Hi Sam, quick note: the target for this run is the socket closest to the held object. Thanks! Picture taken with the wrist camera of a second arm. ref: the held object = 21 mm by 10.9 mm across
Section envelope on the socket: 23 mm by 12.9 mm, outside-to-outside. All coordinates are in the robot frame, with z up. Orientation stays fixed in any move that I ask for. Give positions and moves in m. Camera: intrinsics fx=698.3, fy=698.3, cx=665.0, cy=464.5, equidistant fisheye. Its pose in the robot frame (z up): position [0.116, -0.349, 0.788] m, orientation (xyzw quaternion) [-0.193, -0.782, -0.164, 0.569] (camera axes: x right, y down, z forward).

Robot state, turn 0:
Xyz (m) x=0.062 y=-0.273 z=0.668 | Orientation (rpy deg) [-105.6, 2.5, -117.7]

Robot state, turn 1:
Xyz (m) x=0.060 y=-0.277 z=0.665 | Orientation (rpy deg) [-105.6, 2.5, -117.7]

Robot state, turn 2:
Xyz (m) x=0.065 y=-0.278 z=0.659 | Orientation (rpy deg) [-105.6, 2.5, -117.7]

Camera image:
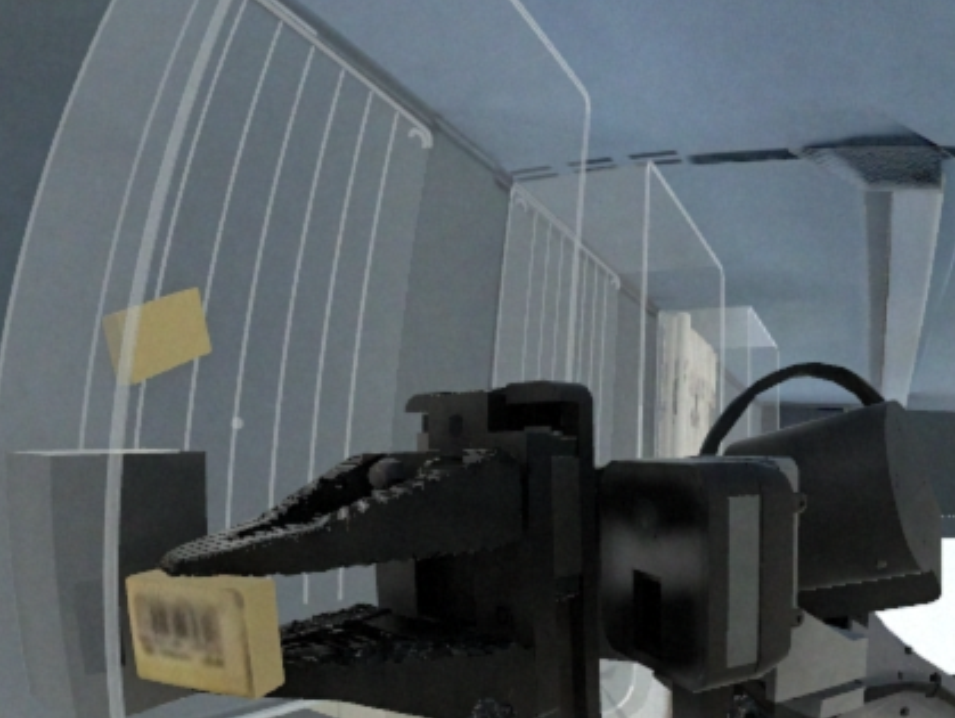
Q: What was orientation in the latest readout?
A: [-105.6, 2.5, -117.7]
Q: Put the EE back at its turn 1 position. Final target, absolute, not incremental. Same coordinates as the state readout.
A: x=0.060 y=-0.277 z=0.665
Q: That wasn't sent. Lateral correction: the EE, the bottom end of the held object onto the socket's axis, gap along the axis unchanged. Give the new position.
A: x=0.065 y=-0.269 z=0.659
